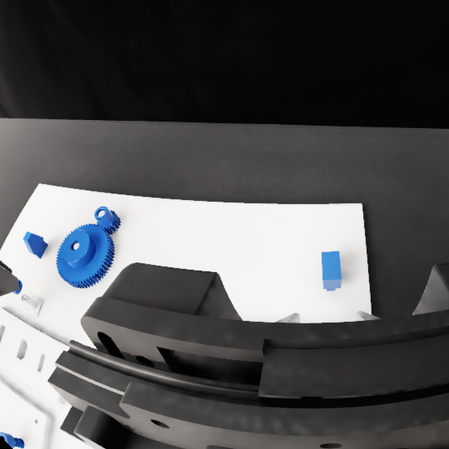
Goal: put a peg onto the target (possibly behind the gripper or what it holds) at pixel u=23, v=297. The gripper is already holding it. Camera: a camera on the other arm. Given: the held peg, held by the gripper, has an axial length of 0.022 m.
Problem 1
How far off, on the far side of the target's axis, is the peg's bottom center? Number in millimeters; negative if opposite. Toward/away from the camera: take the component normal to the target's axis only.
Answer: 7.6
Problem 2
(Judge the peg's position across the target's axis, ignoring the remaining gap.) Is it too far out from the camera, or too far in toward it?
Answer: Too far out from the camera, 7.6 mm.
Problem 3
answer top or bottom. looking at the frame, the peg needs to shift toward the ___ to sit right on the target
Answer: bottom
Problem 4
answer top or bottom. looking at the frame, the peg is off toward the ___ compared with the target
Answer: top
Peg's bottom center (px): (18, 287)
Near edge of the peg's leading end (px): (21, 290)
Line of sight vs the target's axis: 53°
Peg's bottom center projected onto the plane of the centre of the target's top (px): (21, 290)
